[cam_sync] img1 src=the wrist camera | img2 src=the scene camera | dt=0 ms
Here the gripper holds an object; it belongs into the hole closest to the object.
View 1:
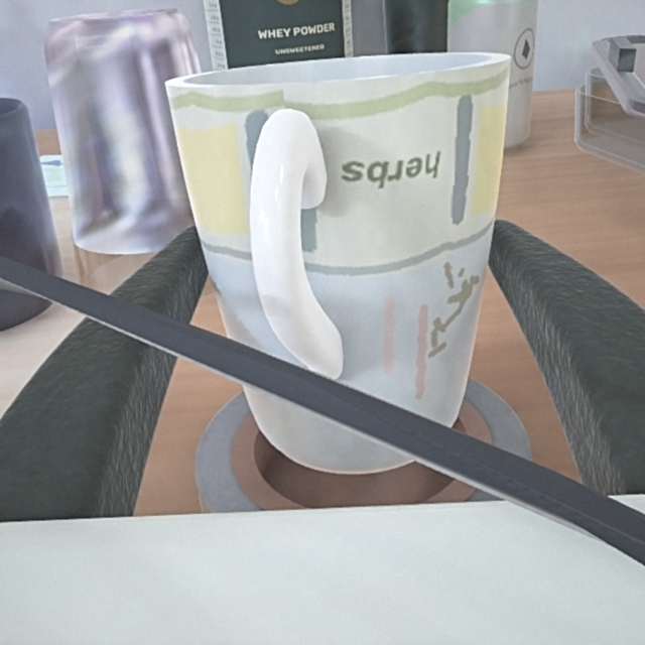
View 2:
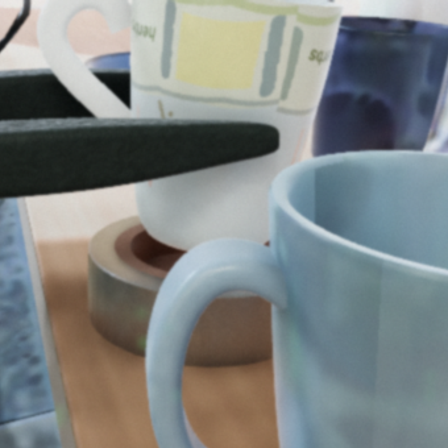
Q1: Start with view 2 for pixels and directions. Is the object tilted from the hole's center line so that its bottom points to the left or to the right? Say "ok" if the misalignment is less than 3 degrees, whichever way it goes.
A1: left

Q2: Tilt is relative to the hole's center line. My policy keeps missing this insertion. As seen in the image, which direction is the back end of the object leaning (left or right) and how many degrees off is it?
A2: Right, 4.2 degrees

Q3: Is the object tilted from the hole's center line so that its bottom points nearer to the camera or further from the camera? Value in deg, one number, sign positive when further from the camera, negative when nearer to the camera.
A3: -1.2

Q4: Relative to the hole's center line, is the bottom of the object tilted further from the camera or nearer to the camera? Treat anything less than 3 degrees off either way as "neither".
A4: neither
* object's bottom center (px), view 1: x=357, y=421
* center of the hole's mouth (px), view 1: x=360, y=439
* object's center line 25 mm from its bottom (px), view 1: x=352, y=335
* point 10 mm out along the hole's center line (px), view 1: x=358, y=408
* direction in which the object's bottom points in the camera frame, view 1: [0.07, 0.91, 0.40]
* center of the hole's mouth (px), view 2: x=204, y=247
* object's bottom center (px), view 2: x=204, y=233
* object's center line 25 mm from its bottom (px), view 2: x=213, y=169
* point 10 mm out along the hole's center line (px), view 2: x=206, y=222
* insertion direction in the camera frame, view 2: [-0.06, 0.91, 0.41]
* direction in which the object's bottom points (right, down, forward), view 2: [-0.14, 0.91, 0.39]
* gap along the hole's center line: 5.8 mm
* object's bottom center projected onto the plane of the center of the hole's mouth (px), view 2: x=204, y=247
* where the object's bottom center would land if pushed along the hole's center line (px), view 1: x=358, y=439
